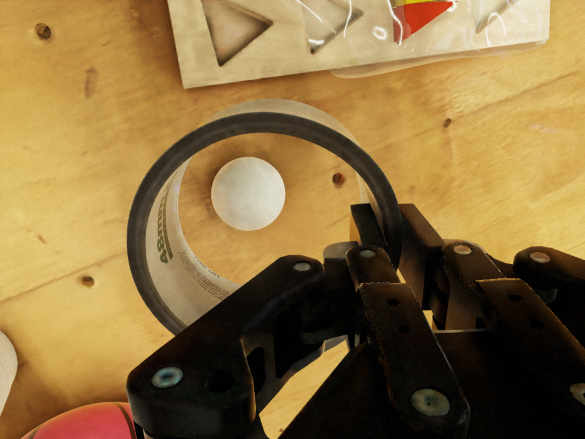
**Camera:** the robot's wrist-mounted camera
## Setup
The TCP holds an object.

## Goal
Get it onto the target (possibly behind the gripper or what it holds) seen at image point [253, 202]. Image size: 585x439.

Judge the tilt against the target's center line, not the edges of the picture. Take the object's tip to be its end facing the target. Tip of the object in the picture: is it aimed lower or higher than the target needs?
higher
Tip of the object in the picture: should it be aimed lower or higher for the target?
lower
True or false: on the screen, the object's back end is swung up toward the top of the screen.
False
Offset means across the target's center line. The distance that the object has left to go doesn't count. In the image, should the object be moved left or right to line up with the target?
Left
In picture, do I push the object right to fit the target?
No
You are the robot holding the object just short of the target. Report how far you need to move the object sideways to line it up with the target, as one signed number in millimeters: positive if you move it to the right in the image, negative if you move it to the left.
-1.0 mm
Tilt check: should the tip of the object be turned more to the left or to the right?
left
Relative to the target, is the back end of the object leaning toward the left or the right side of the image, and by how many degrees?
Toward the left side, 13 degrees
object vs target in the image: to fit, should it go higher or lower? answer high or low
low
